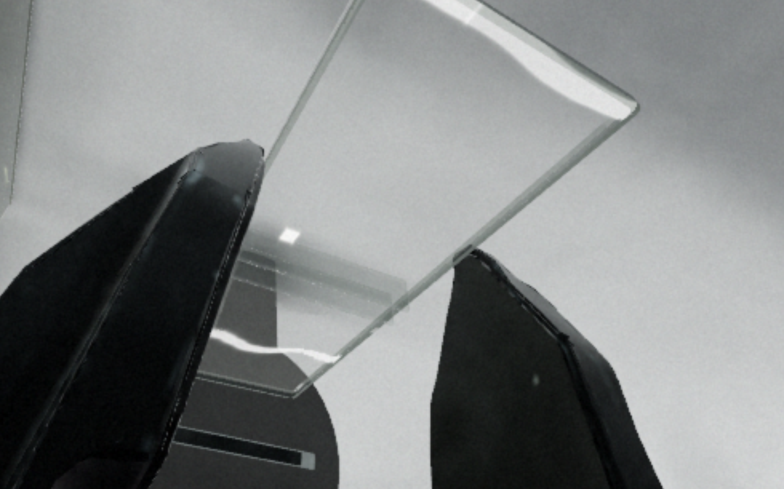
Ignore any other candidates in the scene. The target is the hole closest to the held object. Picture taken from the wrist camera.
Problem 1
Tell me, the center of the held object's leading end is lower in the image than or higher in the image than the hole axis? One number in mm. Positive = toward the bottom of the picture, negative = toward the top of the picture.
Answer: -12.9

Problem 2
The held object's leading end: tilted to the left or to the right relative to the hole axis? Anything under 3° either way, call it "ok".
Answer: ok

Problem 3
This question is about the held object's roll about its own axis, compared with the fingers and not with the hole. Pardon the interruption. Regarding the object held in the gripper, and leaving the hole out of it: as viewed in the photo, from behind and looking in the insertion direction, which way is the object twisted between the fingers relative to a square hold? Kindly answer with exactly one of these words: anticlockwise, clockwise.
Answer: anticlockwise

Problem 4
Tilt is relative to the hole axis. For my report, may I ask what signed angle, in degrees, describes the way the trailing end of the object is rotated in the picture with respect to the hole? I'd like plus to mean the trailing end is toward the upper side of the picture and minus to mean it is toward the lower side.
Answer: -3°

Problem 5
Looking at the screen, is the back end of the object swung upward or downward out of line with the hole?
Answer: downward

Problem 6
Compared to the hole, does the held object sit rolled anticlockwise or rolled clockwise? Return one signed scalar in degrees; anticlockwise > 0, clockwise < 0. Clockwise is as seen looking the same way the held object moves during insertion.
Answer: 1
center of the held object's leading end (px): (226, 381)
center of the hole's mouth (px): (231, 445)
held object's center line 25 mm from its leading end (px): (261, 342)
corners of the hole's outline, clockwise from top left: (155, 422), (301, 452), (301, 466), (151, 437)
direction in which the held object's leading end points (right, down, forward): [-0.47, 0.61, 0.64]
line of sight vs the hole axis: 26°
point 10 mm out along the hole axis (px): (246, 432)

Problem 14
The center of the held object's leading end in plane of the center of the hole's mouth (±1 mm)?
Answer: no
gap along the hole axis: 7.7 mm
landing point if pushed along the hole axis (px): (217, 393)
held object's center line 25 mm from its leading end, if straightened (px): (264, 338)
